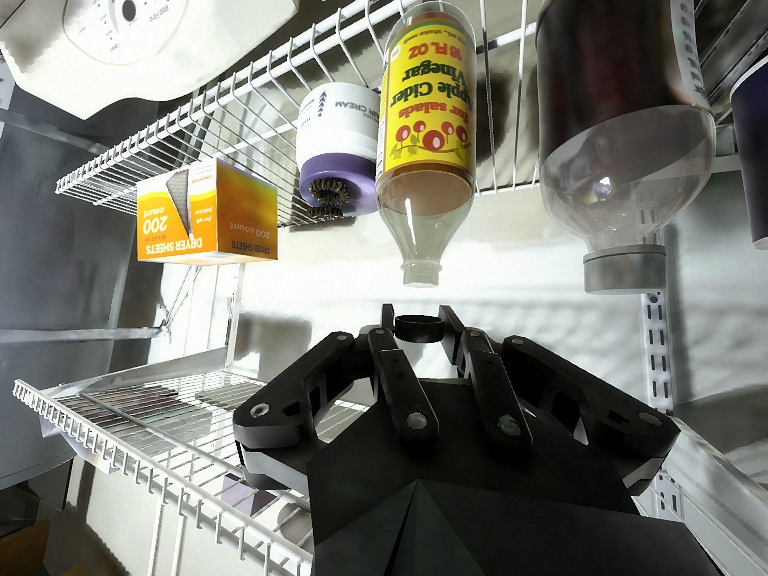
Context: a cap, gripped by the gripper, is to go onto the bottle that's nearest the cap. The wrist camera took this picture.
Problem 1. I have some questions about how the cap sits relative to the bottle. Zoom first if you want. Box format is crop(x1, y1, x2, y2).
crop(360, 260, 460, 360)
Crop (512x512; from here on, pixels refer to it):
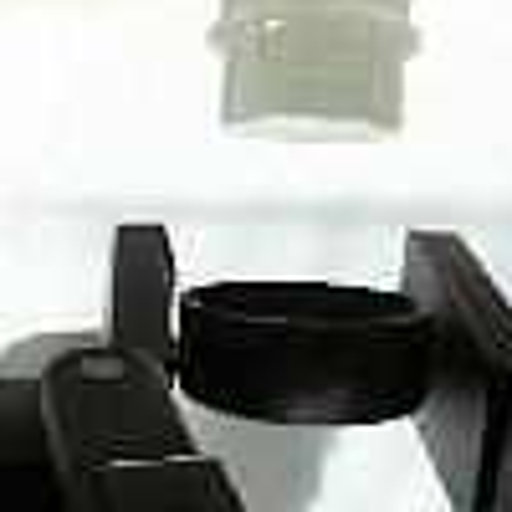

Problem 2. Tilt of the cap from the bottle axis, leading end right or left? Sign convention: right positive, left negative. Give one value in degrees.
-0.2

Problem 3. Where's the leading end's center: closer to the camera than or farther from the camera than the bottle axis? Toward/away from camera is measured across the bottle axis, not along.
closer

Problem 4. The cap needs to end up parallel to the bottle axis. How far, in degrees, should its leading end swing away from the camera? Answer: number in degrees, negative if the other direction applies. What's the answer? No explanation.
10.3

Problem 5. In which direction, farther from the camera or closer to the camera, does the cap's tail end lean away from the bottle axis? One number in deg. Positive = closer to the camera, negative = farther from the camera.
-10.3
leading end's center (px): (303, 299)
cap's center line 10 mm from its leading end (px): (300, 382)
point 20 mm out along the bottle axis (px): (303, 282)
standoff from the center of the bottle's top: 22.4 mm
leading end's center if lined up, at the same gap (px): (302, 300)
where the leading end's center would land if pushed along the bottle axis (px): (311, 114)
